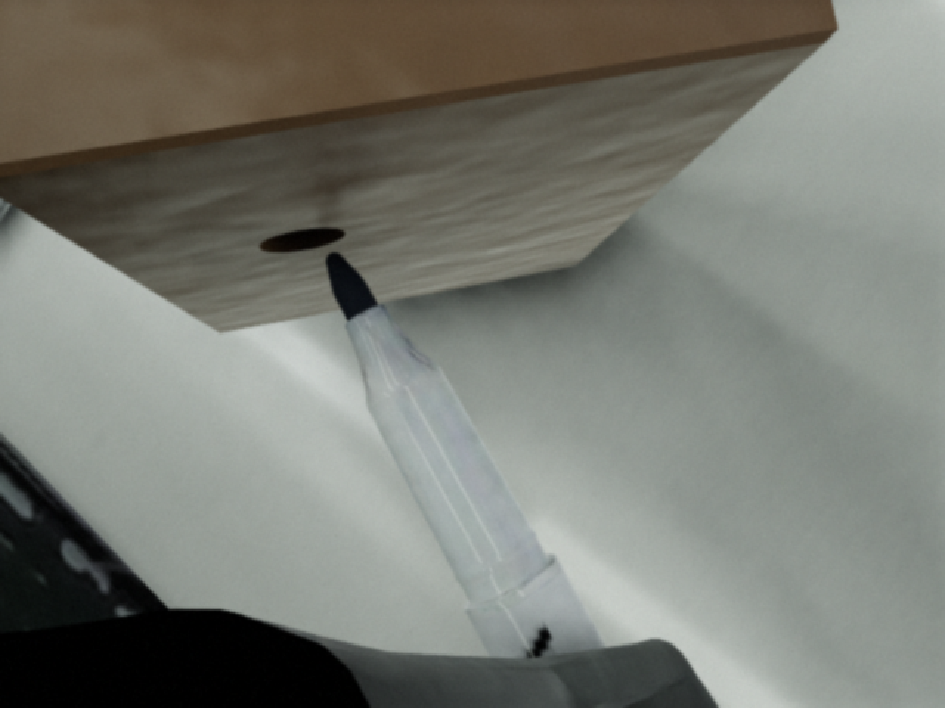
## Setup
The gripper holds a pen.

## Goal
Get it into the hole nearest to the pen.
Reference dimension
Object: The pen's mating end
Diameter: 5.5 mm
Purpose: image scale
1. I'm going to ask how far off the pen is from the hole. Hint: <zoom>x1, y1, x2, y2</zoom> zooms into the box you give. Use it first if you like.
<zoom>100, 170, 570, 640</zoom>
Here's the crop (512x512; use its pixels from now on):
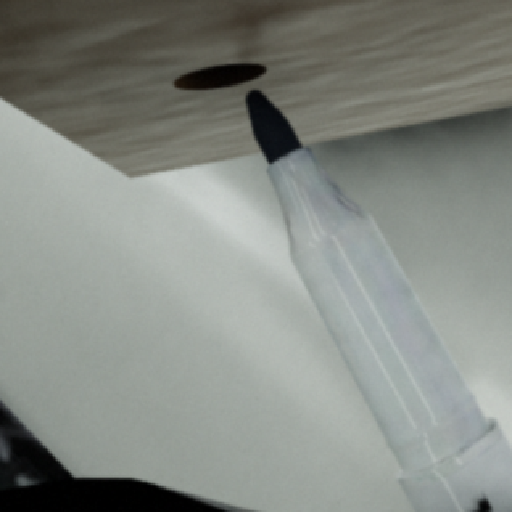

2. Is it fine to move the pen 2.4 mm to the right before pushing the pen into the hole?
No. That move goes the wrong way. Tilt the pen's tail end 17° to the left and 3° away from the viewer, pivoting on its leading end. Move the pen 2.4 mm to the left. Then guide it straight in.
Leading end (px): (250, 91)
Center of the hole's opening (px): (220, 77)
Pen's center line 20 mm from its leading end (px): (358, 287)
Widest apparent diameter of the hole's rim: 95 px
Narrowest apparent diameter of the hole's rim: 23 px
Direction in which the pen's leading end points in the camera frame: [-0.48, -0.87, 0.07]
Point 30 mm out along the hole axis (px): (286, 410)
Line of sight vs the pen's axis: 76°
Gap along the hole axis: 1.8 mm
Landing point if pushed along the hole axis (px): (246, 71)
